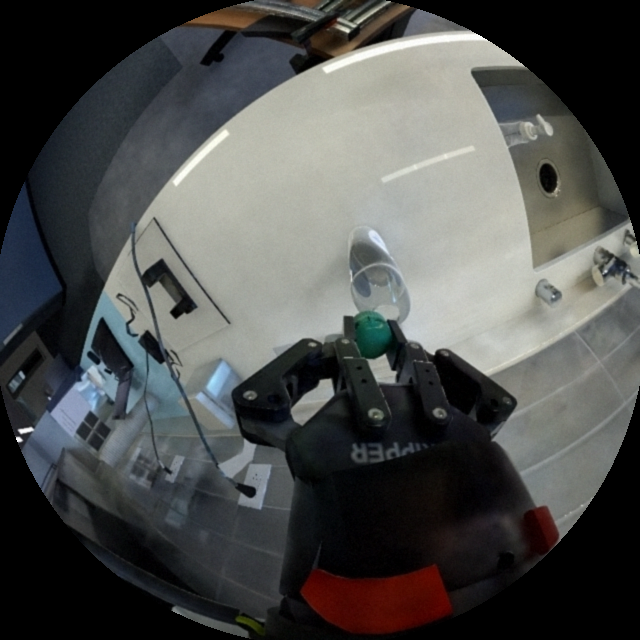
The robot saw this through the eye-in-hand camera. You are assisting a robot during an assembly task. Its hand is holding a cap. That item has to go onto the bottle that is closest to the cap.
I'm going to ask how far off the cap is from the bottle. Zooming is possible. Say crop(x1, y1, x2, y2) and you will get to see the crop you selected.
crop(310, 270, 420, 380)
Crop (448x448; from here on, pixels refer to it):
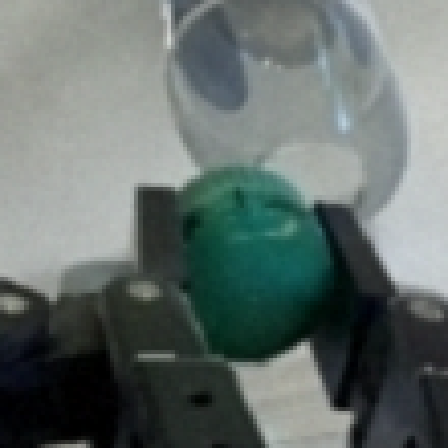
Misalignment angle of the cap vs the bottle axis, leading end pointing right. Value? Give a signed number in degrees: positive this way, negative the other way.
-7
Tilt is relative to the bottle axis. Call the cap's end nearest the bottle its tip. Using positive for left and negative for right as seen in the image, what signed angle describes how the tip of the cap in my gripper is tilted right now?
7°
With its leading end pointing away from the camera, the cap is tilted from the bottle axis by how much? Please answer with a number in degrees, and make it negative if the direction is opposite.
11
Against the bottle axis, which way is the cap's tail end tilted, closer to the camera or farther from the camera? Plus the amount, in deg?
Closer, 11°
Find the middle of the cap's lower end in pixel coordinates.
(235, 240)
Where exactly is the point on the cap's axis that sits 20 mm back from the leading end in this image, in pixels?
(252, 289)
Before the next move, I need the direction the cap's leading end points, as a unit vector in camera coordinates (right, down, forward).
[0.06, -0.37, 0.93]
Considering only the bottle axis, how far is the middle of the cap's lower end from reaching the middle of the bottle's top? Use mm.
20.2 mm
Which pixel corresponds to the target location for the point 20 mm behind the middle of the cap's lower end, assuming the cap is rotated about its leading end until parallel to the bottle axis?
(241, 310)
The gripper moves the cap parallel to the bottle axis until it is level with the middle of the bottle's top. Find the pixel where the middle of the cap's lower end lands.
(230, 181)
